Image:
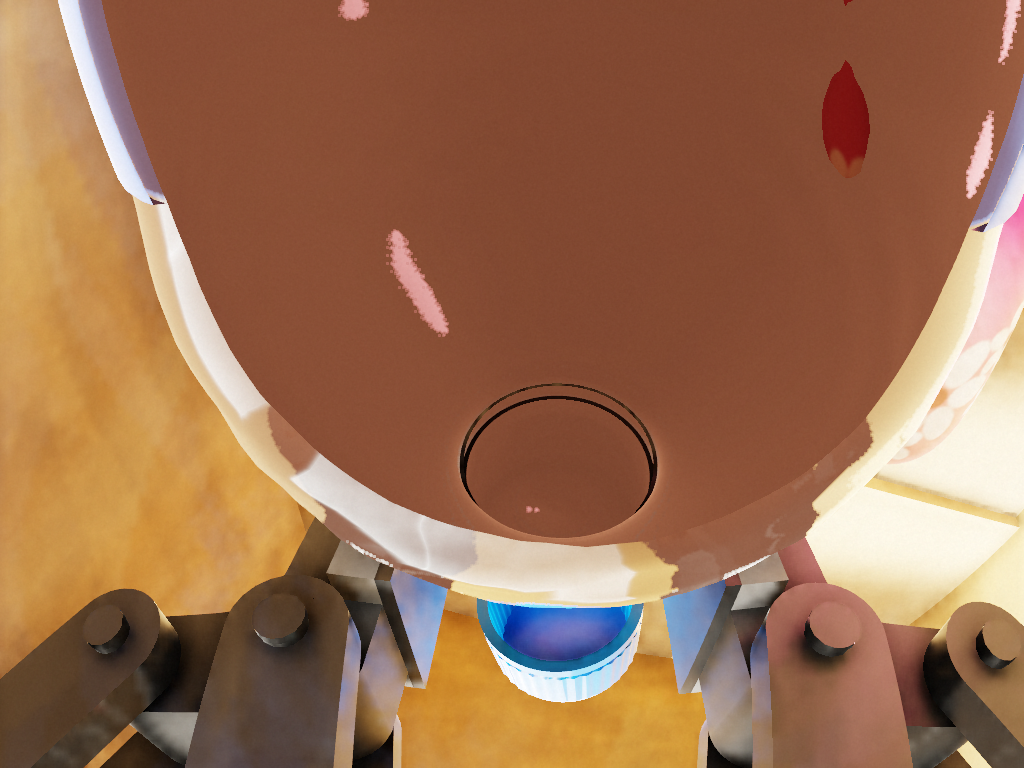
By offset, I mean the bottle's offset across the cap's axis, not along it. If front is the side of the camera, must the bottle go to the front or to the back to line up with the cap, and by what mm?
To the front, 3.5 mm.
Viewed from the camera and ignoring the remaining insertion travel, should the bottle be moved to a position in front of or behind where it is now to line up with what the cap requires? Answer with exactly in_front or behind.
in_front
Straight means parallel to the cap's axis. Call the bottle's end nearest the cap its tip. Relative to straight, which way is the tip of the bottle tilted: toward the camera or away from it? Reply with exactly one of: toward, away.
away
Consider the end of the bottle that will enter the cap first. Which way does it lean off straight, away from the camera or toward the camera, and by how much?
Away from the camera, 12°
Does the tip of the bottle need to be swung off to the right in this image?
Yes.
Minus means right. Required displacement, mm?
0.7 mm
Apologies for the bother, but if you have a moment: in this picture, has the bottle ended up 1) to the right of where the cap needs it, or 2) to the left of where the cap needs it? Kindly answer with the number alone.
1
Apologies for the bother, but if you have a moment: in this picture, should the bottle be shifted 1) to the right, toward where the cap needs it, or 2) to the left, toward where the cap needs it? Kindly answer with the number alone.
2
